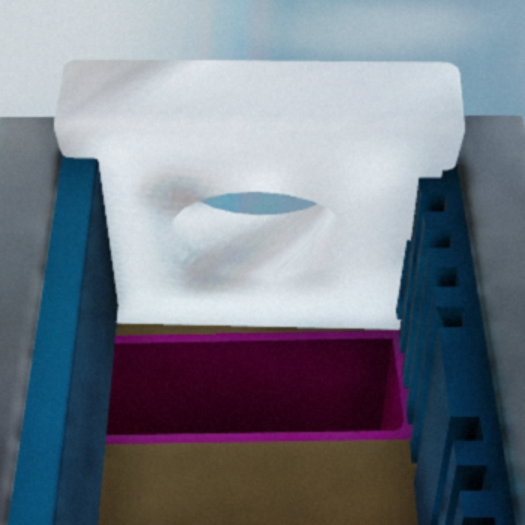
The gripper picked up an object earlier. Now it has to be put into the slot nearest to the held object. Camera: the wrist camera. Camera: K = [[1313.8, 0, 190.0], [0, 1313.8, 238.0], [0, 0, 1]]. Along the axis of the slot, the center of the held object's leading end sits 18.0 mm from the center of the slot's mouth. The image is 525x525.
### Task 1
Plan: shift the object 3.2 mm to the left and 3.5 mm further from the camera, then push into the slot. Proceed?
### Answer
No. Tilt the object's back end 6° further from the camera, pivoting on its leading end. Twist it 3° anticlockwise, as seen from its back end. Then make that move, and push it straight in.

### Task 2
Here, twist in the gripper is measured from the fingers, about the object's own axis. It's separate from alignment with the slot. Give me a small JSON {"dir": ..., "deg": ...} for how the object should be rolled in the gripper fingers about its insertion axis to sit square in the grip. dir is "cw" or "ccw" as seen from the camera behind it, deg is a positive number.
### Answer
{"dir": "ccw", "deg": 2}

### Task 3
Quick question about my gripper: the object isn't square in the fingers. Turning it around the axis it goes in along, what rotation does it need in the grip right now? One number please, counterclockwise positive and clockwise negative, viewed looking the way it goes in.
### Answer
2°

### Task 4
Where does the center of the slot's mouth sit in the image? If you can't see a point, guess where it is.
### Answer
(227, 385)

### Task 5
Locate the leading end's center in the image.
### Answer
(258, 300)

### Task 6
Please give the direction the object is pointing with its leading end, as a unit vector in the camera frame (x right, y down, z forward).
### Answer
[0.04, 0.62, 0.79]

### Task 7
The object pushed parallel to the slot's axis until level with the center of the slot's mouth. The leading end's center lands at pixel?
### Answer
(256, 411)

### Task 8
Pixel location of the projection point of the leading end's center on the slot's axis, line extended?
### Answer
(226, 274)

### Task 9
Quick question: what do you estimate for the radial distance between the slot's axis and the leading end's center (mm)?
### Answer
4.7
